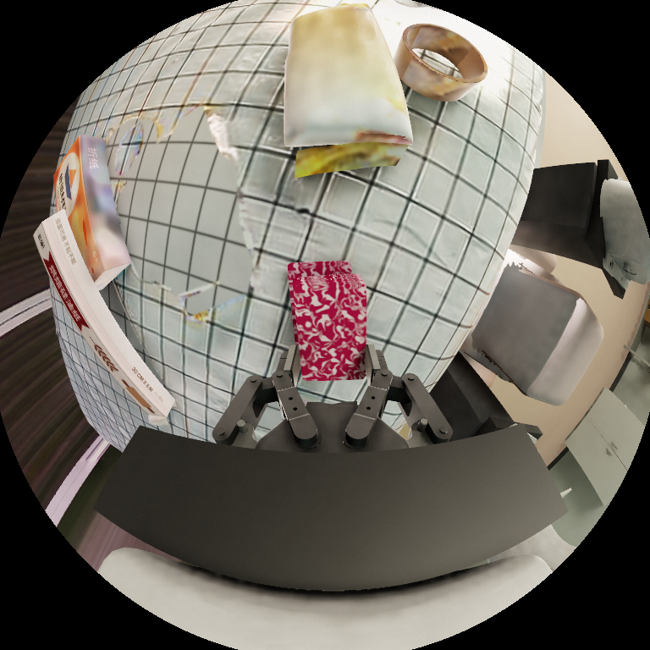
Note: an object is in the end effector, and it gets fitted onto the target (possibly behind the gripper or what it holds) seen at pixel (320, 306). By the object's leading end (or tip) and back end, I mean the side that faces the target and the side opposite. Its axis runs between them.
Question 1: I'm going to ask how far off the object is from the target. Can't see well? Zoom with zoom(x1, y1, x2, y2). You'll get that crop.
zoom(230, 240, 400, 410)
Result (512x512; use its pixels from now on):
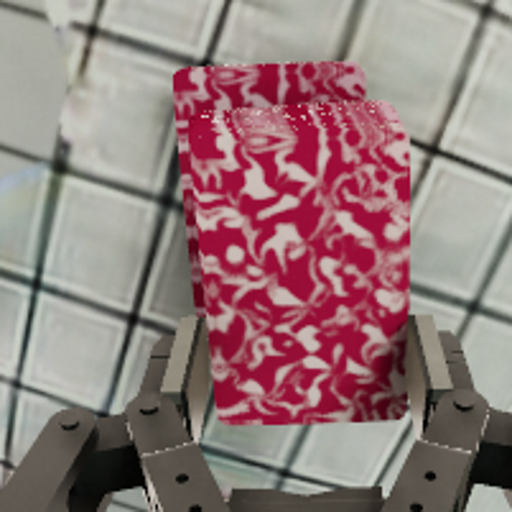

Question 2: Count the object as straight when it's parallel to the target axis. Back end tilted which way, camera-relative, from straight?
Toward the camera.

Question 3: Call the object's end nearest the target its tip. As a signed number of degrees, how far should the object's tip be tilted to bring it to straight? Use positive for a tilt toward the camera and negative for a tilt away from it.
+7°

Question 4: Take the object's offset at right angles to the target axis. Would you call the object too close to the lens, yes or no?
No

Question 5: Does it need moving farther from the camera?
No.

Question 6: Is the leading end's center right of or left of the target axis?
Right

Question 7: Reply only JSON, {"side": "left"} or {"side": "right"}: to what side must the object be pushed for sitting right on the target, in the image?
{"side": "left"}

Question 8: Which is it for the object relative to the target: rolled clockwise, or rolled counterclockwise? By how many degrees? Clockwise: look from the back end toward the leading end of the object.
Counterclockwise, 1°

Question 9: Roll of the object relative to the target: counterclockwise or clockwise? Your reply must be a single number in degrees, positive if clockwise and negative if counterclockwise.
-1

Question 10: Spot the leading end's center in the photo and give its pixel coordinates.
(301, 259)

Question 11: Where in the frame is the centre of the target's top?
(272, 201)

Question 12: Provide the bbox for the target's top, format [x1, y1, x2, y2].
[169, 59, 364, 324]

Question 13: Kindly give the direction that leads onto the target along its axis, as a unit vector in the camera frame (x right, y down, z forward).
[0.04, -0.40, 0.92]

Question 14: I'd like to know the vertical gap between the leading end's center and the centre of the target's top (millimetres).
28 mm

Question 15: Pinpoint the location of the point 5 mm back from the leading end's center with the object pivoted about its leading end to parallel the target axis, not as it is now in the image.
(300, 266)

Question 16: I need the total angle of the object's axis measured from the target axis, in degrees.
7°
